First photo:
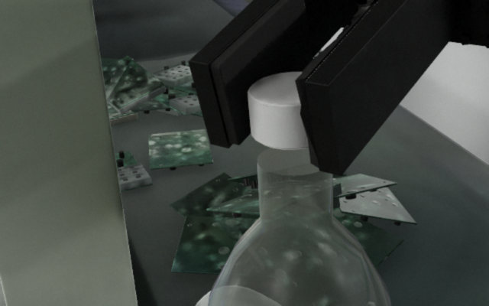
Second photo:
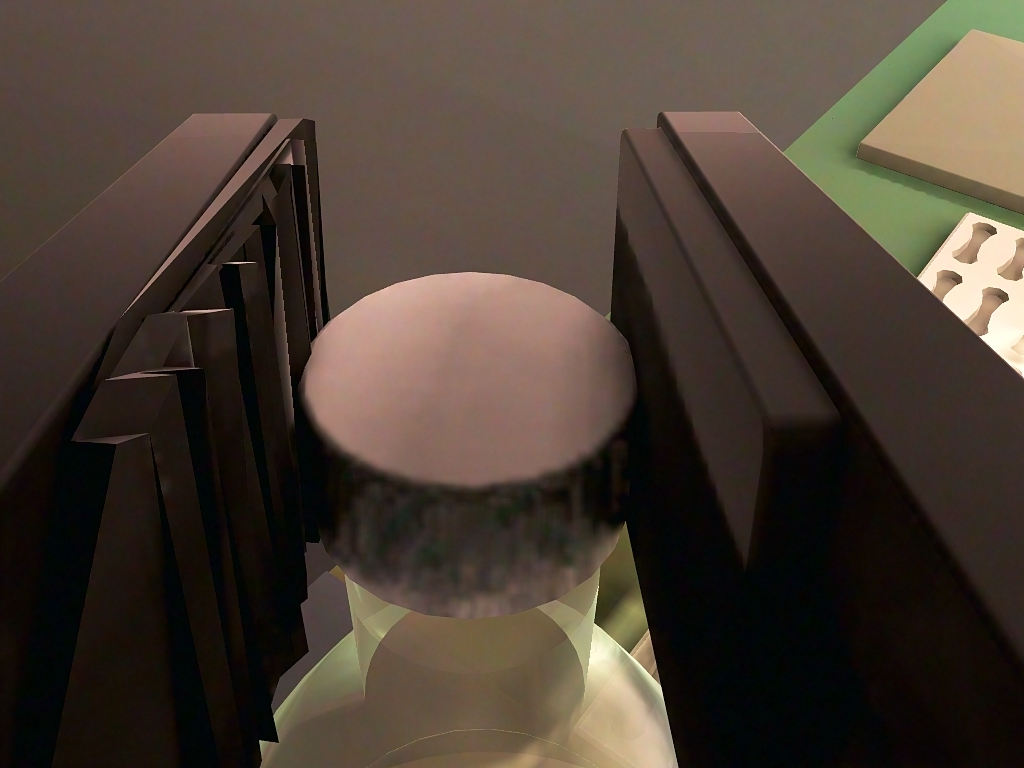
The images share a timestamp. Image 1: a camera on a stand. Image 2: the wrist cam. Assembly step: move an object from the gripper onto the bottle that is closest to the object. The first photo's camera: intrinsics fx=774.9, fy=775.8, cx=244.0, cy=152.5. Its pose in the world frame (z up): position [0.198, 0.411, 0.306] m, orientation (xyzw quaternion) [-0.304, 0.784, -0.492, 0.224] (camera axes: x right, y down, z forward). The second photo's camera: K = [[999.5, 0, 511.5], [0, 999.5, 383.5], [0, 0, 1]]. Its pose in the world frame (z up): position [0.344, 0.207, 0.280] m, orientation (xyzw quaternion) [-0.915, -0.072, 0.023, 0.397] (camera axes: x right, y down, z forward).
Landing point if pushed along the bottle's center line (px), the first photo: (295, 158)
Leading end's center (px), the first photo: (294, 131)
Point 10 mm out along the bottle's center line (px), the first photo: (293, 127)

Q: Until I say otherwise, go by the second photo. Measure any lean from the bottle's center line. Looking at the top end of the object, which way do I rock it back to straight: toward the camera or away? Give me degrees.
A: Toward the camera, 2°

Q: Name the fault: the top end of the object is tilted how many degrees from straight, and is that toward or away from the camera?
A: 2 degrees away from the camera
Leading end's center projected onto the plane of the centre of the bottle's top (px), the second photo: (472, 561)
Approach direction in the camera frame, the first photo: [0.05, 0.91, 0.42]
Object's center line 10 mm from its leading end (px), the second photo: (470, 405)

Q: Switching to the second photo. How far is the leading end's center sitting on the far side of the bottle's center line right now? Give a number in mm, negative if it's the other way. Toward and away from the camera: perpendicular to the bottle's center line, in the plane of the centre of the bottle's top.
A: -0.2
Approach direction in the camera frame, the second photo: [-0.02, 0.73, 0.68]
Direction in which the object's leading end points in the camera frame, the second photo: [-0.02, 0.76, 0.65]

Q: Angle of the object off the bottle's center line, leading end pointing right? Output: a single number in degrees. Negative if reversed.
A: 0
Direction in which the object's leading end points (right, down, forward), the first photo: [0.08, 0.89, 0.44]
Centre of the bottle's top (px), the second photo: (473, 559)
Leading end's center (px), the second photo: (471, 497)
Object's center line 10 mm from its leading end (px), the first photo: (292, 99)
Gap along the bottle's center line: 8.4 mm
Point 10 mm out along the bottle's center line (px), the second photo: (471, 483)
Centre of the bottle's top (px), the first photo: (294, 158)

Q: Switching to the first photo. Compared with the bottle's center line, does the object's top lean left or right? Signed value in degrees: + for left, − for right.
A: 2
